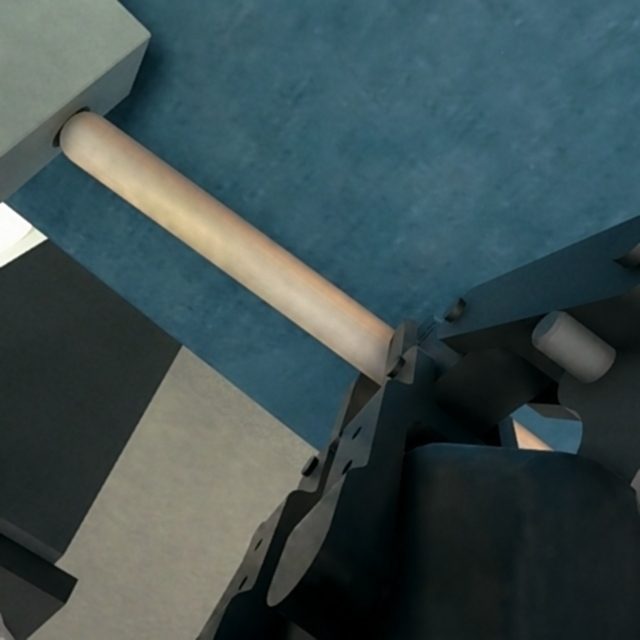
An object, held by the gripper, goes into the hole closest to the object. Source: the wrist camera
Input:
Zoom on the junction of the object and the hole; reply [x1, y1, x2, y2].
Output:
[20, 70, 230, 280]
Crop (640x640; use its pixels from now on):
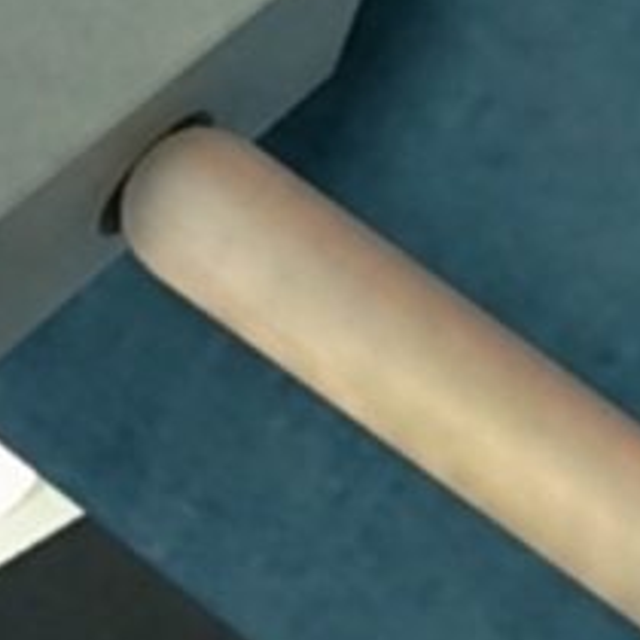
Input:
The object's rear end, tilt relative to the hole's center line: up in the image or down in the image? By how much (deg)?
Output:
5 degrees up
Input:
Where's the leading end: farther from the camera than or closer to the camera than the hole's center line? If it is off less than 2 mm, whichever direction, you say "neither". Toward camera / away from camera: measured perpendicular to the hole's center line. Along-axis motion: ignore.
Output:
Closer
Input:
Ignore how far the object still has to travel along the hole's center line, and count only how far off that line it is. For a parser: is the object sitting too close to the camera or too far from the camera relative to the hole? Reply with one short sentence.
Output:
It is too close to the camera.
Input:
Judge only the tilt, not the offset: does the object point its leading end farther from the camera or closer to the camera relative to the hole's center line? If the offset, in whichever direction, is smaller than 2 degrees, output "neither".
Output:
Farther
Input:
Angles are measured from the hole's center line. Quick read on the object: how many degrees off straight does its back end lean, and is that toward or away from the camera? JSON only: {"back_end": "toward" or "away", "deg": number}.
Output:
{"back_end": "toward", "deg": 14}
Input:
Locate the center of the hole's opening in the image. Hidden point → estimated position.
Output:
[157, 173]
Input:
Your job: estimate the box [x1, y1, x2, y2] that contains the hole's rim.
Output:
[97, 109, 214, 237]
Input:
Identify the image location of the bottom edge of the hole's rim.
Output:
[99, 237]
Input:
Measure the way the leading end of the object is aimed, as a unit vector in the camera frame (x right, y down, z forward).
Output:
[-0.80, -0.60, -0.03]
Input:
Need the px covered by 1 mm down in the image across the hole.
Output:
10.7
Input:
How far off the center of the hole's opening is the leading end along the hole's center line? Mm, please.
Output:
1.4 mm
